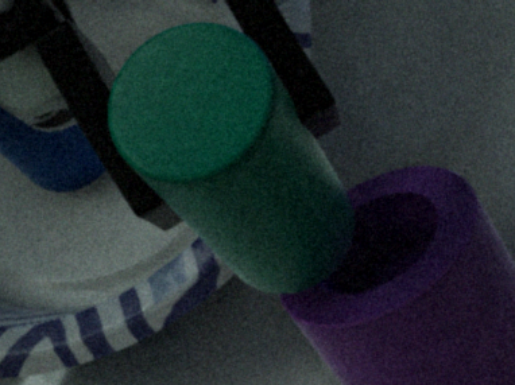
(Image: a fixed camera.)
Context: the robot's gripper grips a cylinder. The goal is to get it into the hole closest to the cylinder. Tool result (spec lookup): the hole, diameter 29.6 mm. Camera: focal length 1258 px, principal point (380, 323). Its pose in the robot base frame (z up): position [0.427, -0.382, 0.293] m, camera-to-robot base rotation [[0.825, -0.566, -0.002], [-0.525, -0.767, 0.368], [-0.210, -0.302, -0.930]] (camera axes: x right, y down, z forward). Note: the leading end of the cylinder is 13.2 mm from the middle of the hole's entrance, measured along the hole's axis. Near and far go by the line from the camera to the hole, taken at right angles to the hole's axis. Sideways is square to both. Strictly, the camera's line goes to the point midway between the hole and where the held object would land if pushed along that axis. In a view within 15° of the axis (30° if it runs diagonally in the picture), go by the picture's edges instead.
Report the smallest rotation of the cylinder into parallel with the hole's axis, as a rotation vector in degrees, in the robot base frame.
[-33, 0, 0]

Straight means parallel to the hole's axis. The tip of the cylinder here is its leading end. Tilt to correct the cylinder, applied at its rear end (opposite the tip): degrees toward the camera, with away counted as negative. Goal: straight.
-33°

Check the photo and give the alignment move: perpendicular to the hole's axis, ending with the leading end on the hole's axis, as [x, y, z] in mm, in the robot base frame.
[13.2, -1.6, 1.0]

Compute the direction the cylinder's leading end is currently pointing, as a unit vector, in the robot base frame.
[0.00, 0.03, -1.00]

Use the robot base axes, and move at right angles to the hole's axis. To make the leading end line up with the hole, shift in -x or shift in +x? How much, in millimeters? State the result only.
+x, 13.2 mm
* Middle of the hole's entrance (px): (374, 241)
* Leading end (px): (288, 229)
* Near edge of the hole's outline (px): (398, 275)
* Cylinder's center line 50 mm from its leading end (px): (210, 127)
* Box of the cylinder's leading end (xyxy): [222, 165, 356, 295]
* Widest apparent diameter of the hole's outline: 141 px
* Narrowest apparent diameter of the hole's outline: 79 px
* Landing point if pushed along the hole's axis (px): (319, 273)
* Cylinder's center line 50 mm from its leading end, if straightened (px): (152, 36)
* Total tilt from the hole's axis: 33°
